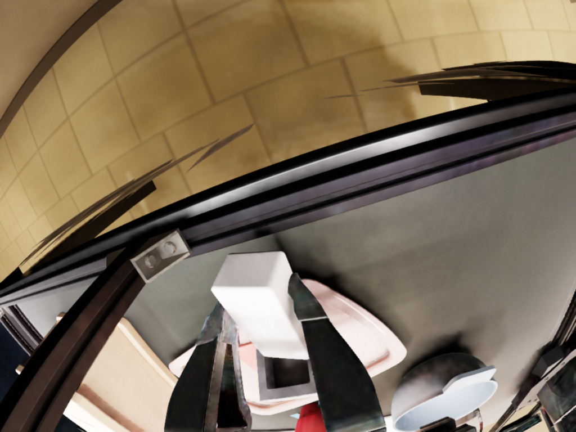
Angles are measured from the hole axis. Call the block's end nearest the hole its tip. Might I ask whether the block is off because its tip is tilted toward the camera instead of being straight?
No

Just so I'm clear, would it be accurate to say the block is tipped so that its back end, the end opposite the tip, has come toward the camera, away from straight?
Yes

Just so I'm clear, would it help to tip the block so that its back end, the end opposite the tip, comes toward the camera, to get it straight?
No

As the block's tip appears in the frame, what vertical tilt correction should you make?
Tip tilted up

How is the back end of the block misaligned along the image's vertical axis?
Tilted up

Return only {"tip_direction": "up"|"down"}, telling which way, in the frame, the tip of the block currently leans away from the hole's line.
{"tip_direction": "down"}

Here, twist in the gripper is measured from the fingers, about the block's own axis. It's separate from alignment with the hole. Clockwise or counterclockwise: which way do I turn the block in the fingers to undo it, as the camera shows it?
counterclockwise

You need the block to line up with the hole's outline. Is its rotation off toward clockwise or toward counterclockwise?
It's off toward clockwise.

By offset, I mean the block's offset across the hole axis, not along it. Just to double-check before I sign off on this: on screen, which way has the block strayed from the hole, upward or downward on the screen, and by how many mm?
Upward, 17.9 mm
